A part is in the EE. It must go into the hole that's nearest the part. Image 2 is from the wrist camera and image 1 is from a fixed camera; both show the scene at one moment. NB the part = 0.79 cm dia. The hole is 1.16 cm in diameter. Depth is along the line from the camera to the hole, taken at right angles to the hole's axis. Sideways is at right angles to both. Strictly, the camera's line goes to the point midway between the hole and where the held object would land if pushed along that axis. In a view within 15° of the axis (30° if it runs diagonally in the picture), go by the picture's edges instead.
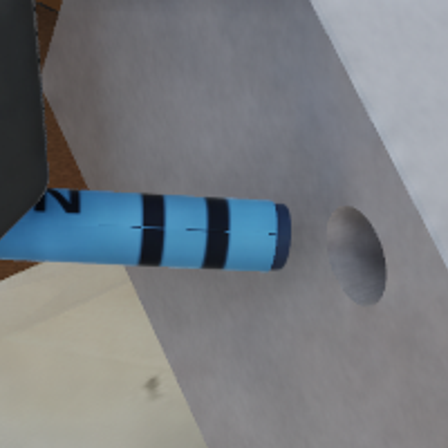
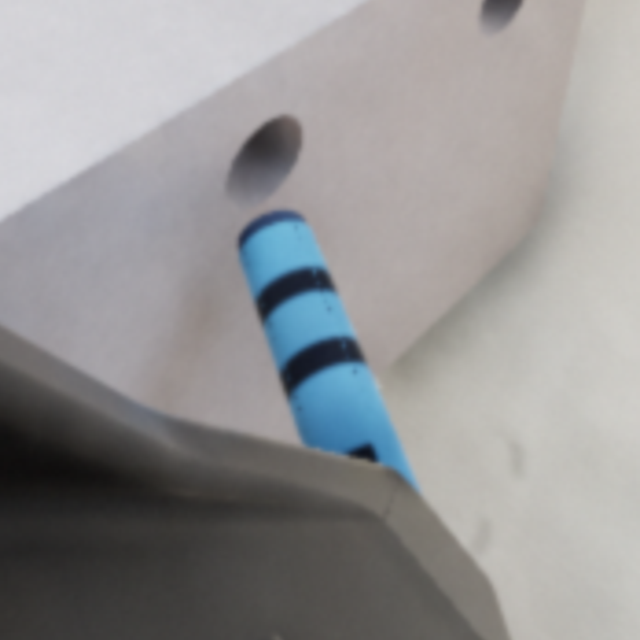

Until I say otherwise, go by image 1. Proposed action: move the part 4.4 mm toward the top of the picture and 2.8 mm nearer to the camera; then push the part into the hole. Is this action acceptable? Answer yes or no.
No. That move goes the wrong way. Tilt the part's rear end 20° toward the bottom of the picture and 15° nearer to the camera, pivoting on its leading end. Shift the part 4.4 mm toward the bottom of the picture and 2.8 mm nearer to the camera. Then guide it straight in.
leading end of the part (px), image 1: (285, 237)
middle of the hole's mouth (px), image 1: (355, 256)
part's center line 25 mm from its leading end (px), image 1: (59, 225)
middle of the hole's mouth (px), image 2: (265, 162)
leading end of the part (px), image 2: (270, 230)
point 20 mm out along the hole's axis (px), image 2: (408, 280)
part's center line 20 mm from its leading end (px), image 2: (345, 429)
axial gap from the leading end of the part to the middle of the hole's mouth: 6.2 mm
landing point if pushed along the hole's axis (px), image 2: (230, 195)
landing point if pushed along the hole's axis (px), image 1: (331, 222)
